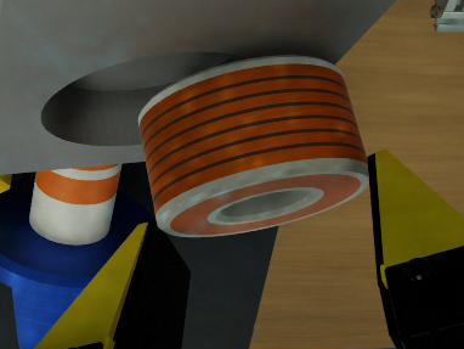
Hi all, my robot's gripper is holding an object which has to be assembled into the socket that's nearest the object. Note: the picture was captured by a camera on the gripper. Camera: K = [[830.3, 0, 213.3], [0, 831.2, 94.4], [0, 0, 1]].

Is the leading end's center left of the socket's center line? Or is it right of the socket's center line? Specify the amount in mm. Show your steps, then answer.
Leading end at (240, 100), socket at (157, 104)
Gap along the axis ≈ 1.7 mm
Pushed straight in, it lands at (238, 93)
Its miss has a component of 81.9 px right
Scale that way ≈ 4.77 px/mm
Offset = 81.9 / 4.77 = 17.2 mm
So: Right, 17.2 mm
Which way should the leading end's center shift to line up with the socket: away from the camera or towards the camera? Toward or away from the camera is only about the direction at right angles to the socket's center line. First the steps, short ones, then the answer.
Leading end at (240, 100), socket at (157, 104)
Gap along the axis ≈ 1.7 mm
Pushed straight in, it lands at (238, 93)
Its miss has a component of 5.7 px away from the camera
Scale that way ≈ 1.73 px/mm
Offset = 5.7 / 1.73 = 3.3 mm
So: Towards
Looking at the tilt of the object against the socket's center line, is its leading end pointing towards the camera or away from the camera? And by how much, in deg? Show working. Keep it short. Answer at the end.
If it were straight, the object would be seen about 69° from end-on
It's seen about 70° from end-on
Its tail end leans 70 - 69 = 1° away from the camera, so its leading end points towards the camera
So: Towards, 1°
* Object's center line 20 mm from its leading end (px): (261, 190)
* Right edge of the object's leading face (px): (342, 78)
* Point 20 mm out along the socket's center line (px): (174, 196)
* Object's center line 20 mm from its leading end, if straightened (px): (261, 190)
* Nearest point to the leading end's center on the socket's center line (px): (158, 111)
